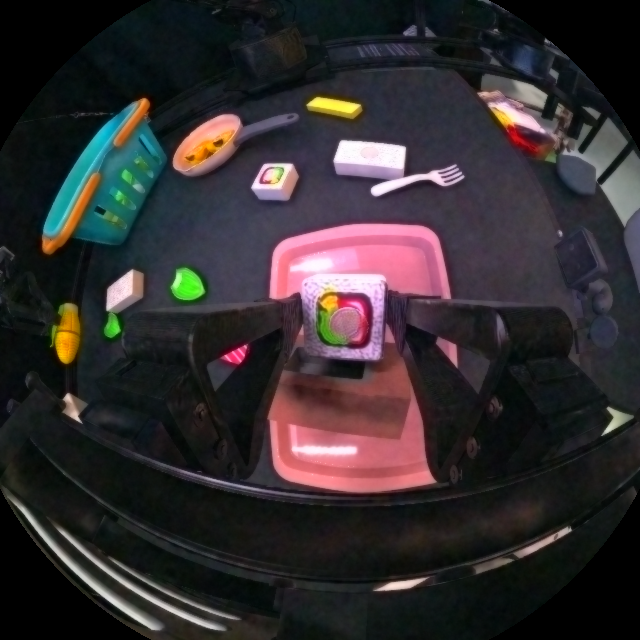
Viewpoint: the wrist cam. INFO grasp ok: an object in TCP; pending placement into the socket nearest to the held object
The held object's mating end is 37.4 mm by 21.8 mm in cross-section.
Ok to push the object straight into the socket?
No. Tilt the object's tail end 8° toward the viewer, pivoting on its leading end. Shift the object 9.6 mm to the left. Then guide it straight in.
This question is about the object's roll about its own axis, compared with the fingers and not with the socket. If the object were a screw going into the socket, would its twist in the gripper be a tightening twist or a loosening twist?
It would be a tightening twist of 7 degrees.
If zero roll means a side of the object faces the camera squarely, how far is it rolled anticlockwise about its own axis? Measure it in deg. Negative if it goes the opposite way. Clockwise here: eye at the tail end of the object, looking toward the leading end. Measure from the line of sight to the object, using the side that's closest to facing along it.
-6
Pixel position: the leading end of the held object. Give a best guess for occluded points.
x=345, y=352
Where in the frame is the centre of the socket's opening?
x=326, y=361
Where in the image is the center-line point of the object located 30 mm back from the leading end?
x=346, y=292
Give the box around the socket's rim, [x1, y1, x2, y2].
[282, 346, 366, 380]
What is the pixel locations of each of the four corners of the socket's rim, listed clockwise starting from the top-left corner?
x=297, y=346, x=366, y=353, x=362, y=380, x=282, y=370
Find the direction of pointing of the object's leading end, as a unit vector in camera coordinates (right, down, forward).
[0.01, 0.96, 0.27]
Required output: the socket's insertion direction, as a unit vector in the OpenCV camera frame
[0.03, 0.91, 0.41]
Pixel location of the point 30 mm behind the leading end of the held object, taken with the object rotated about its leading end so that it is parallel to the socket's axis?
x=346, y=295
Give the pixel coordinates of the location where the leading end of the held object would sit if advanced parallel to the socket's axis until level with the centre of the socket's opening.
x=345, y=362
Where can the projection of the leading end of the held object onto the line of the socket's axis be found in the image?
x=326, y=351
